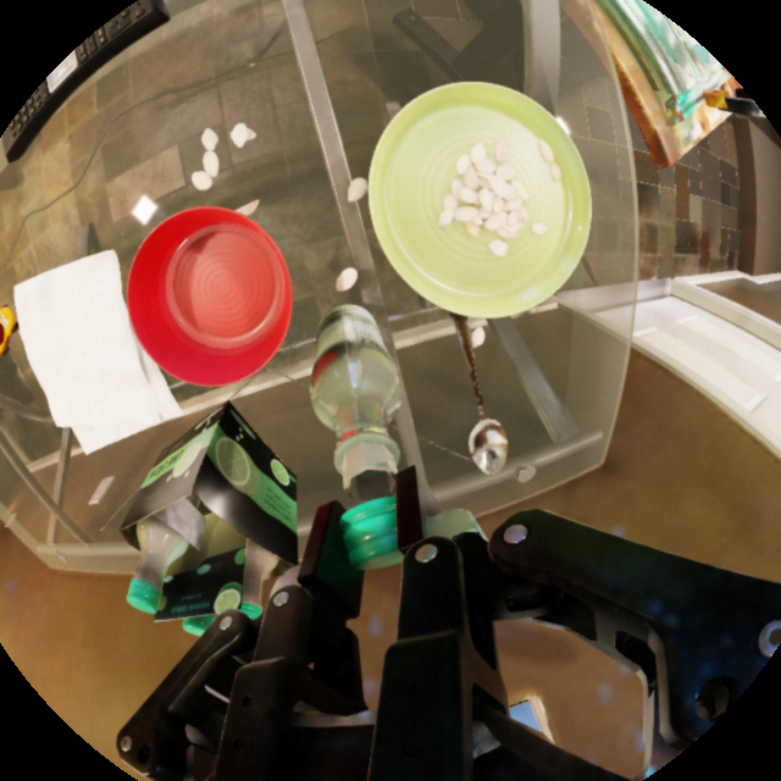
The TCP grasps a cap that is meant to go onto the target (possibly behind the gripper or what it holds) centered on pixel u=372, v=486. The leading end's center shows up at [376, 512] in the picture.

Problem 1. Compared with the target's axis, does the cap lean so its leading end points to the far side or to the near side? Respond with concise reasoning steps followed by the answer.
Leading end at [376, 512]
10 mm back along its center line: [385, 540]
If it were straight, that would be at [381, 537]
The difference has a component of 5.2 px to the far side
At about 1.68 px/mm, that's 5.2 / 1.68 = 3.1 mm
Its tail end leans asin(3.1 / 10) = 18° that way, so its leading end points to the near side
Final answer: Near side
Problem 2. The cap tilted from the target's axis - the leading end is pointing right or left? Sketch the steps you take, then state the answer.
Leading end at [376, 512]
10 mm back along its center line: [385, 540]
If it were straight, that would be at [381, 537]
The difference has a component of 3.5 px right
At about 3.19 px/mm, that's 3.5 / 3.19 = 1.1 mm
Its tail end leans asin(1.1 / 10) = 6° that way, so its leading end points left
Final answer: Left
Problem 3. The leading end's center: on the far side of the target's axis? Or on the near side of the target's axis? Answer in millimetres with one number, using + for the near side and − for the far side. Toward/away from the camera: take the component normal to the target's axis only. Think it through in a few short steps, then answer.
Leading end at [376, 512], target at [372, 486]
Gap along the axis ≈ 12.4 mm
Pushed straight on, it lands at [371, 486]
Its miss has a component of 0.2 px to the near side
Scale that way ≈ 1.86 px/mm
Offset = 0.2 / 1.86 = 0.1 mm
Final answer: 0.1
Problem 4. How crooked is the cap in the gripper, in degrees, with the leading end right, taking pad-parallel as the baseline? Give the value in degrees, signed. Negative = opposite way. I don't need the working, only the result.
-1
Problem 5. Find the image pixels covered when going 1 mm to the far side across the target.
1.9
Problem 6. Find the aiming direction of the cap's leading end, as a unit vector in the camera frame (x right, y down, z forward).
[-0.29, -0.72, 0.63]
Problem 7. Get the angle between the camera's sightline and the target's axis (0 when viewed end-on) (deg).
47
